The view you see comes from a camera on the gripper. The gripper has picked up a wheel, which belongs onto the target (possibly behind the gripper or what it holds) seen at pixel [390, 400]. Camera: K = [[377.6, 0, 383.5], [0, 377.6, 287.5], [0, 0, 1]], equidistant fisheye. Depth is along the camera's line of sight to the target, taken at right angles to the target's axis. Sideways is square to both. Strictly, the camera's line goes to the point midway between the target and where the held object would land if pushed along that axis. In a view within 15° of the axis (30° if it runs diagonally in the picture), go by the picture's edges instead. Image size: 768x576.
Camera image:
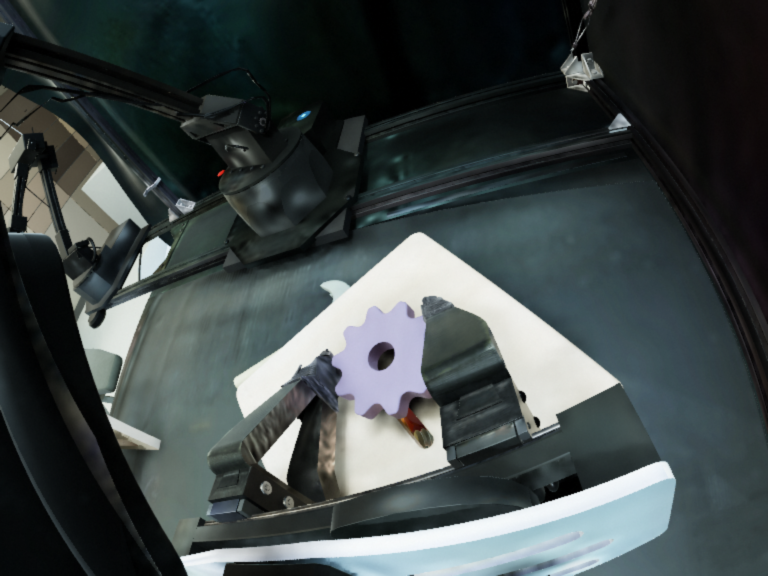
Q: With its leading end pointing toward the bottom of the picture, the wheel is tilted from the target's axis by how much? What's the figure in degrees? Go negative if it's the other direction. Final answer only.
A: -6

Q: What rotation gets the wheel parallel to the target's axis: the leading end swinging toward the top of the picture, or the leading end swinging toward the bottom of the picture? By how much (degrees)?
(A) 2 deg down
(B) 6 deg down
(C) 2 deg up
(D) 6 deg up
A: B

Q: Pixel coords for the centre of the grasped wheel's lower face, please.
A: (390, 362)

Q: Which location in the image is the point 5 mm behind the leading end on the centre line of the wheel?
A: (385, 359)

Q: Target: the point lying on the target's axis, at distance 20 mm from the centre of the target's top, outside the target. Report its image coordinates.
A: (371, 385)

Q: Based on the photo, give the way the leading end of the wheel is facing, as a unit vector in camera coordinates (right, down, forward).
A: [0.48, 0.48, 0.73]

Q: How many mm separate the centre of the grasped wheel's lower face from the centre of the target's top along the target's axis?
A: 9.9 mm

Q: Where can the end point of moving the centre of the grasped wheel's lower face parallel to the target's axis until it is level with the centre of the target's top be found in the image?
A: (398, 371)

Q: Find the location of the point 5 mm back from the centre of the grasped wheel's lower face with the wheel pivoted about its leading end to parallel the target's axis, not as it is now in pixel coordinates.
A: (386, 358)
